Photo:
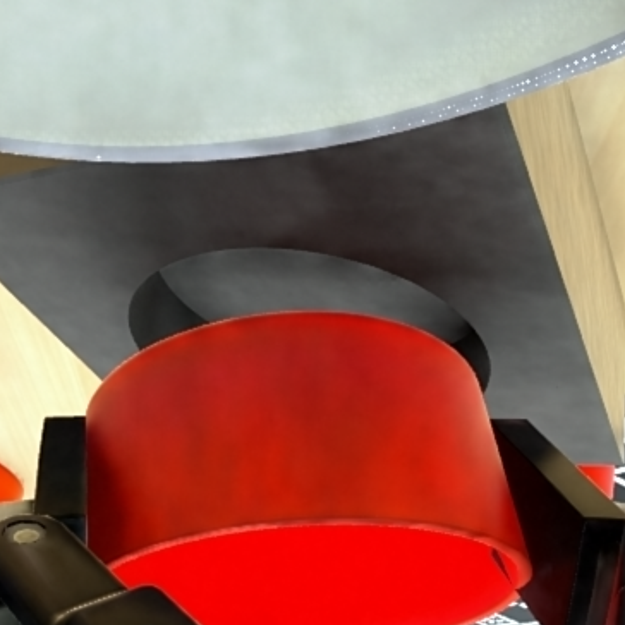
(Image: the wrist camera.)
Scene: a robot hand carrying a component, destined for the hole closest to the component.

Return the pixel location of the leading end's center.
(275, 410)

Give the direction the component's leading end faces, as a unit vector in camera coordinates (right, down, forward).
[-0.01, -0.85, 0.53]

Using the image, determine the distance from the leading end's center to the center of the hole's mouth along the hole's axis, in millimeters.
24.8

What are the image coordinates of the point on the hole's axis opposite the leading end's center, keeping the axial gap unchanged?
(278, 459)

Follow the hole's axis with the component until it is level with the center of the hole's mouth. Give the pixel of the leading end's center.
(298, 299)

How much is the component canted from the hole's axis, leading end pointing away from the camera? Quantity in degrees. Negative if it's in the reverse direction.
3

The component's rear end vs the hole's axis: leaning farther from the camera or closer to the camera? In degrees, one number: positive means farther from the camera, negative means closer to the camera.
-3

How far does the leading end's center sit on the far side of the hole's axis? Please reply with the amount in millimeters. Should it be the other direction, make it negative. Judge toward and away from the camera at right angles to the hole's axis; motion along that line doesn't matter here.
-21.9

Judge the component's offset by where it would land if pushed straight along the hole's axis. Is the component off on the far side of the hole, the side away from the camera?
No

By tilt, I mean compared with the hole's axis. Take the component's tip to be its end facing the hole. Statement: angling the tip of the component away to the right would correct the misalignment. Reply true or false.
true
